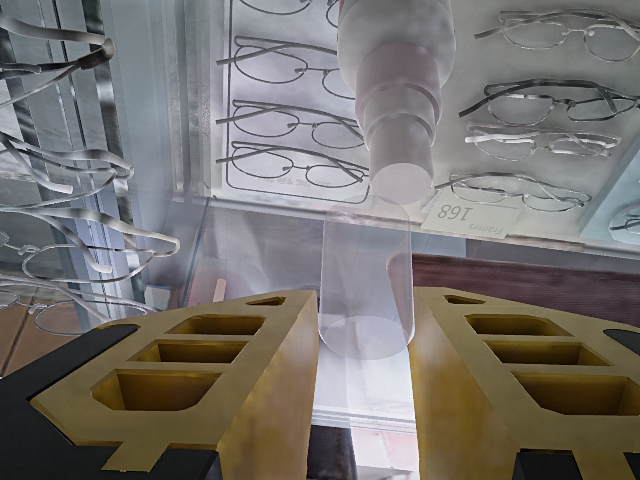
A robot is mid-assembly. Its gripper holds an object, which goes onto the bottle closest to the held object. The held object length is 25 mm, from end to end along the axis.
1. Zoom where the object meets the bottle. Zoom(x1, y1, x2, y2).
zoom(220, 110, 520, 410)
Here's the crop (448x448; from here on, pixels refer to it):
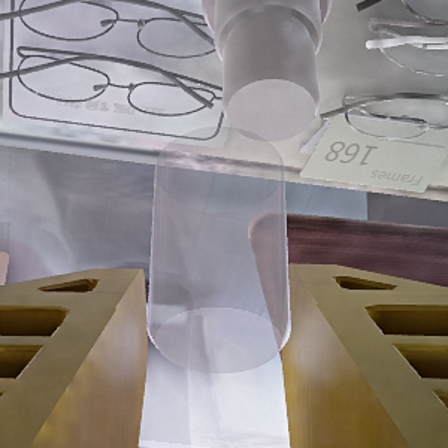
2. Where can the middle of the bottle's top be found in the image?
(271, 111)
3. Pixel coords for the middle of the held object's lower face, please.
(219, 171)
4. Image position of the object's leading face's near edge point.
(216, 126)
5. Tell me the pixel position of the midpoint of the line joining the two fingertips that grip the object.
(219, 318)
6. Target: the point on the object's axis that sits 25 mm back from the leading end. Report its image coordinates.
(218, 341)
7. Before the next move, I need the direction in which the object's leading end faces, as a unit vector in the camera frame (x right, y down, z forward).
[0.05, -0.76, 0.65]
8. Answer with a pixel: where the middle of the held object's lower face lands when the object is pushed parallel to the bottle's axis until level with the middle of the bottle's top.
(219, 125)
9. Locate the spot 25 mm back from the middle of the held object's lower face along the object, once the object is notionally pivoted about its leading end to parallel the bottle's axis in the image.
(218, 342)
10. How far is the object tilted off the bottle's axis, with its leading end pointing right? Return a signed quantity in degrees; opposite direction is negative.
0
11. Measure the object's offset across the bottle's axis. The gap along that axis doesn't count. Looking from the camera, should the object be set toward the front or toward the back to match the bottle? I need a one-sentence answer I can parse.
It should be set toward the front.
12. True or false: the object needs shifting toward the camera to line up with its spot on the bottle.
True
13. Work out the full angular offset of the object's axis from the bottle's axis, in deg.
1°
